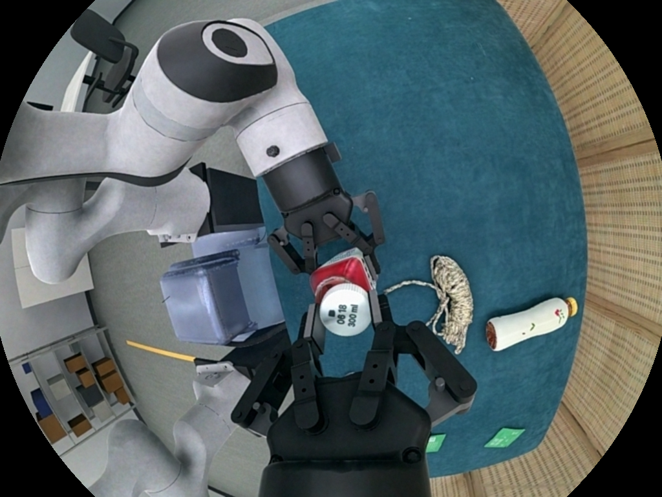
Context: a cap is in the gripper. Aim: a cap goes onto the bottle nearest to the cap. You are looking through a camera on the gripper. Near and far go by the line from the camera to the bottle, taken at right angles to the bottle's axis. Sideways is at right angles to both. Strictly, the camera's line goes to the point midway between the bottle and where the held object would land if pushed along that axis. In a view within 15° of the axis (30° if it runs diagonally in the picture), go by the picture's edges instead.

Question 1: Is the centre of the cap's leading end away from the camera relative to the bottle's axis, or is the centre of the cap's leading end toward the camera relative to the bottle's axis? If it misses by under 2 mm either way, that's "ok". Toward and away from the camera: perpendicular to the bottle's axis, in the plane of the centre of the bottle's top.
toward

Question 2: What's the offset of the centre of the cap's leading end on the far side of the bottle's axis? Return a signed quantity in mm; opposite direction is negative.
-10.6

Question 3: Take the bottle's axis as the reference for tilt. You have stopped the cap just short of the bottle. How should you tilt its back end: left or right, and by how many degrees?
Left, 7°

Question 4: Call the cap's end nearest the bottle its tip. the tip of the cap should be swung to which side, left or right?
right

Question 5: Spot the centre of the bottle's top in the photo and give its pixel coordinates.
(336, 297)

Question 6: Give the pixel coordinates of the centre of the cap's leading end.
(347, 305)

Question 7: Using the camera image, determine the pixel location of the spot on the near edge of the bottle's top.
(346, 278)

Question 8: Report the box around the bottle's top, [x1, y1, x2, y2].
[315, 276, 359, 318]

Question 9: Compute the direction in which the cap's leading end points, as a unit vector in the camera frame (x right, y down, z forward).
[0.14, -0.21, 0.97]

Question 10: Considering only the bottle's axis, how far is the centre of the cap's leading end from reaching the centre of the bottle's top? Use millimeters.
Can't tell exactly from this far: about 24 to 48 mm. A closer look would settle it.

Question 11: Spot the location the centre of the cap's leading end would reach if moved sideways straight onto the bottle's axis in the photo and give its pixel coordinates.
(329, 308)

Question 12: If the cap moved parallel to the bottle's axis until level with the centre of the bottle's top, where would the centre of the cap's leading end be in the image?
(352, 294)

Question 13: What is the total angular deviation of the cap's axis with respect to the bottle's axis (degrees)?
7 deg
